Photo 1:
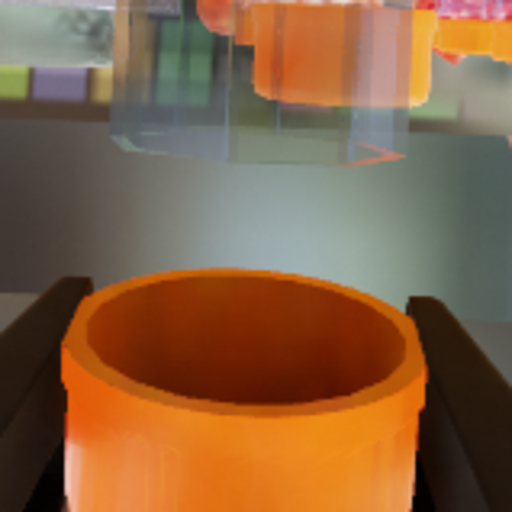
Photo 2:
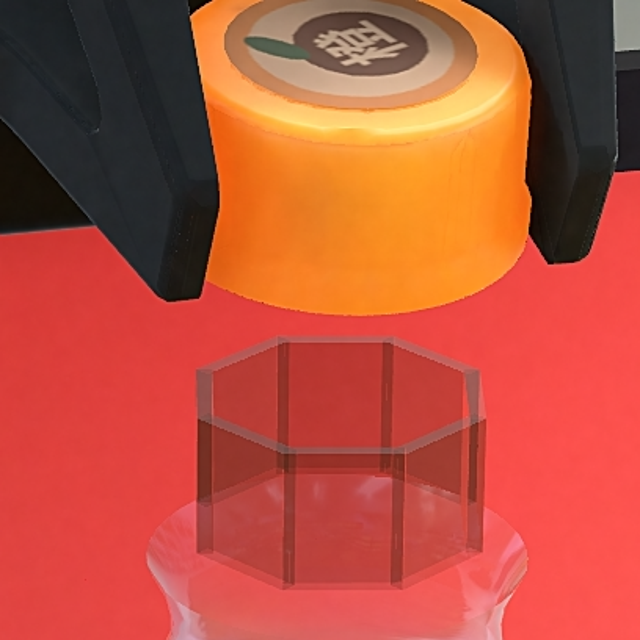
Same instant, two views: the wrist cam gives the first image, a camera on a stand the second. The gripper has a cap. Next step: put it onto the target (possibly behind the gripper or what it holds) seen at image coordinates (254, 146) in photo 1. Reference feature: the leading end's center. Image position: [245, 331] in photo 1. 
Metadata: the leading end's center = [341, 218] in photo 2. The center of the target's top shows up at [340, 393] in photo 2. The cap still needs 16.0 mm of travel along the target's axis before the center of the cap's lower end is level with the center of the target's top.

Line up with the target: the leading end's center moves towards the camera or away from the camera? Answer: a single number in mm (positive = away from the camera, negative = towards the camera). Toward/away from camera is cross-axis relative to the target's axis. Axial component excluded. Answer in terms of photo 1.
+1

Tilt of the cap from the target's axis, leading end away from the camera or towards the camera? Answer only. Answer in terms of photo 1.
Towards

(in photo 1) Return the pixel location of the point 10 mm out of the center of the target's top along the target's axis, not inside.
[248, 260]

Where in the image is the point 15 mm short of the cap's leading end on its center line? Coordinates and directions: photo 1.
[237, 494]

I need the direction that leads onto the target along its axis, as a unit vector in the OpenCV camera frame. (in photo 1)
[0.05, -1.00, 0.02]

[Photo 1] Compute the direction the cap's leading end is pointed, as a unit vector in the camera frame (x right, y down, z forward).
[0.05, -0.99, -0.11]

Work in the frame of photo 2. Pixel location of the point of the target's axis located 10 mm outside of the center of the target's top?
[342, 286]

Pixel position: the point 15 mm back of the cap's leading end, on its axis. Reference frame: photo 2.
[350, 62]

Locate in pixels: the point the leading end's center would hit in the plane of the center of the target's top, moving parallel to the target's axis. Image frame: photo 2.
[338, 391]

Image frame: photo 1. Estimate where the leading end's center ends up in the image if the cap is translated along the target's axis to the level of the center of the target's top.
[254, 146]

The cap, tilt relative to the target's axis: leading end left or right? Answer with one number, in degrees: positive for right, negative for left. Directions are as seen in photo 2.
-2

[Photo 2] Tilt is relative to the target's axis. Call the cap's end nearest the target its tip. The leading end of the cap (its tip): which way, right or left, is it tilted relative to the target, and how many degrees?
Left, 2°

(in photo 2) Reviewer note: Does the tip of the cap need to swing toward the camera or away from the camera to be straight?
The tip needs to swing 7° toward the camera.

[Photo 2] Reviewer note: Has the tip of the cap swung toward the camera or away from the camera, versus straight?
The tip has swung 7° away from the camera.
